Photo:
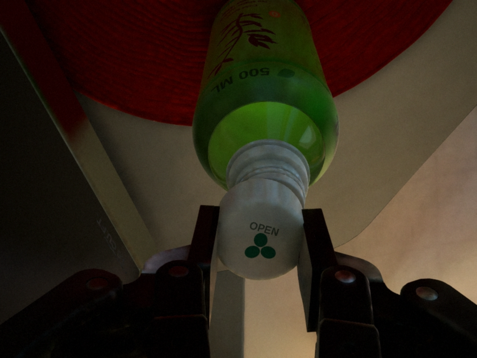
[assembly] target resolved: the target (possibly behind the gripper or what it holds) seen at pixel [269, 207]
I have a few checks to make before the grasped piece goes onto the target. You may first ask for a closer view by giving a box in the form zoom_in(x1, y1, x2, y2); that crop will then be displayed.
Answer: zoom_in(160, 140, 330, 310)
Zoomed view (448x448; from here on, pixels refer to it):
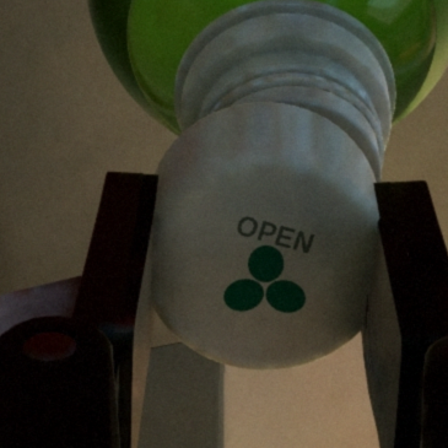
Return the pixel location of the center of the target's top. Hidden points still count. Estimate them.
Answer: (288, 179)
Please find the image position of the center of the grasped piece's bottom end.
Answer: (263, 204)
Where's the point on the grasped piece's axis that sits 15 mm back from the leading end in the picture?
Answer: (264, 260)
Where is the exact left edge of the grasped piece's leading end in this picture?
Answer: (149, 208)
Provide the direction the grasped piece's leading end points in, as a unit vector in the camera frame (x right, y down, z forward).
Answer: [0.03, -0.38, 0.93]
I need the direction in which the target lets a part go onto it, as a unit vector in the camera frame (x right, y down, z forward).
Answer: [0.02, -0.54, 0.84]
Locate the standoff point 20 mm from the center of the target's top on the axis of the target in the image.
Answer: (293, 275)
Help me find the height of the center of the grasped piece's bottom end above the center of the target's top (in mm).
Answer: 5.4 mm
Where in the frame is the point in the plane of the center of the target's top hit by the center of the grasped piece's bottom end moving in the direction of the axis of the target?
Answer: (263, 180)
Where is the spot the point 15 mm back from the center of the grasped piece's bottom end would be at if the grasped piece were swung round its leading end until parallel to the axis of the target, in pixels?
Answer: (265, 278)
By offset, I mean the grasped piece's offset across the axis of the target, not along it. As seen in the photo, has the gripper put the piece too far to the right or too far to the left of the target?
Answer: It has put it too far to the left.
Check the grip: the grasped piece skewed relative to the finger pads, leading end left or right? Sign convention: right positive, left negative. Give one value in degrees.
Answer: 0
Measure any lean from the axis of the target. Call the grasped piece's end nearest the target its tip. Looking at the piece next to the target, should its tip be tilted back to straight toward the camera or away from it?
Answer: Its tip should be tilted back toward the camera.
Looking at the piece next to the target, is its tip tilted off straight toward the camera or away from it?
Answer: Its tip is tilted off away from the camera.
